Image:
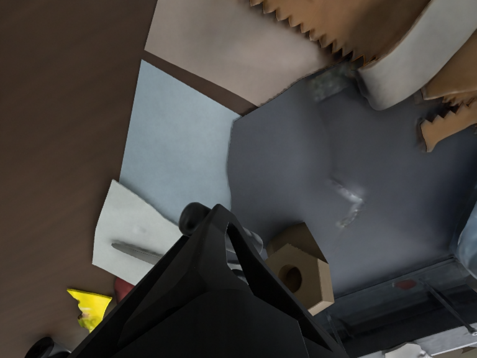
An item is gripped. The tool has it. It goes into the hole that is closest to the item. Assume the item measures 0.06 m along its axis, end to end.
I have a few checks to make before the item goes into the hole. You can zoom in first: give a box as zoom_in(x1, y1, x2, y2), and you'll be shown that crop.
zoom_in(210, 210, 330, 330)
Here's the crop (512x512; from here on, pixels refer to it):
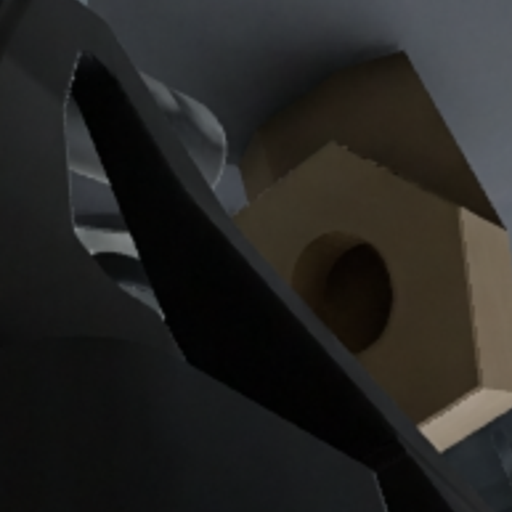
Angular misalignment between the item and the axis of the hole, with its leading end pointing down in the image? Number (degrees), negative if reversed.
1
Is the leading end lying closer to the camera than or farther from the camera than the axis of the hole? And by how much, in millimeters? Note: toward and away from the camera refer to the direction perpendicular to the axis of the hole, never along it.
13.6 mm farther
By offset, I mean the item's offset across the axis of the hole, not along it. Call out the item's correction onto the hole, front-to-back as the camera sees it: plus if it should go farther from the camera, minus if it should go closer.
-13.6 mm
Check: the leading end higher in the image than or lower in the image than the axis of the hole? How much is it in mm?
12.0 mm higher
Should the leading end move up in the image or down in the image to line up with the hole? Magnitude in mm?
12.0 mm down
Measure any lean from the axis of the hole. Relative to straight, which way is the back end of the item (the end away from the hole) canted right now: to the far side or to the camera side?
Far side
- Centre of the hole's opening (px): (339, 291)
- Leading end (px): (194, 160)
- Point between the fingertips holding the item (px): (15, 42)
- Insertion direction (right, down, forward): [0.61, 0.45, 0.65]
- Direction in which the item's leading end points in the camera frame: [0.64, 0.47, 0.61]
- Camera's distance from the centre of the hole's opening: 16.5 cm
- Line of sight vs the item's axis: 39 degrees
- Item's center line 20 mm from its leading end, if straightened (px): (118, 129)
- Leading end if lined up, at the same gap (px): (245, 265)
